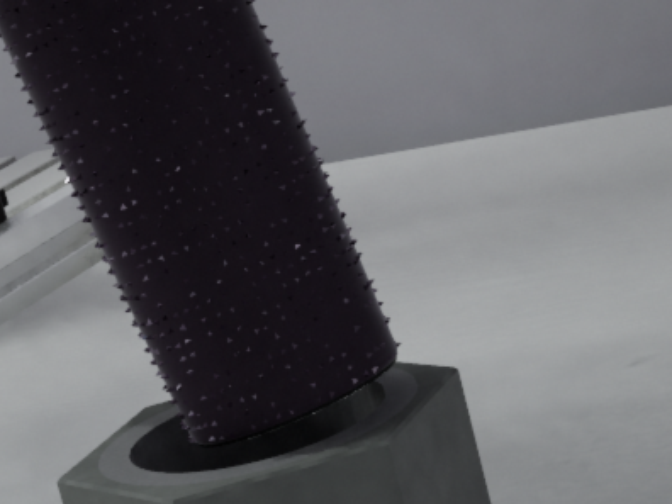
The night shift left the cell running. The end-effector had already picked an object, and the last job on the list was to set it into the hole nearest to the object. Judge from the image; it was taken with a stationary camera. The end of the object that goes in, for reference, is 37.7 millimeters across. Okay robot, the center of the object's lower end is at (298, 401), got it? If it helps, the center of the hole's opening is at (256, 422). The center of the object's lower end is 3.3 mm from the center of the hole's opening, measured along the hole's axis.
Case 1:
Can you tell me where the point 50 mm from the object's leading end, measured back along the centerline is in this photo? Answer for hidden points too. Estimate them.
(166, 107)
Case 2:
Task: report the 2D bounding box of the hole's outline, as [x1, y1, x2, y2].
[129, 375, 384, 473]
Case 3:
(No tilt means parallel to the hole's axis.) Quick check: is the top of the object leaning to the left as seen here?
Yes.
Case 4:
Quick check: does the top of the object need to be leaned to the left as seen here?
No.
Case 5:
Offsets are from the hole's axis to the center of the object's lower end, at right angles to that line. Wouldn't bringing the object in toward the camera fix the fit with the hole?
No
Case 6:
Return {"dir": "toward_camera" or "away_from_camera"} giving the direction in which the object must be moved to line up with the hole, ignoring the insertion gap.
{"dir": "away_from_camera"}
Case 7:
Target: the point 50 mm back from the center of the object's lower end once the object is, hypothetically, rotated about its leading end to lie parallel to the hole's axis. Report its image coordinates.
(216, 92)
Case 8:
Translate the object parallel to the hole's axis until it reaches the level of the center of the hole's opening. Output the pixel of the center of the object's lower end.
(303, 420)
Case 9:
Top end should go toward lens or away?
toward
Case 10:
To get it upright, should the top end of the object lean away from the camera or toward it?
toward
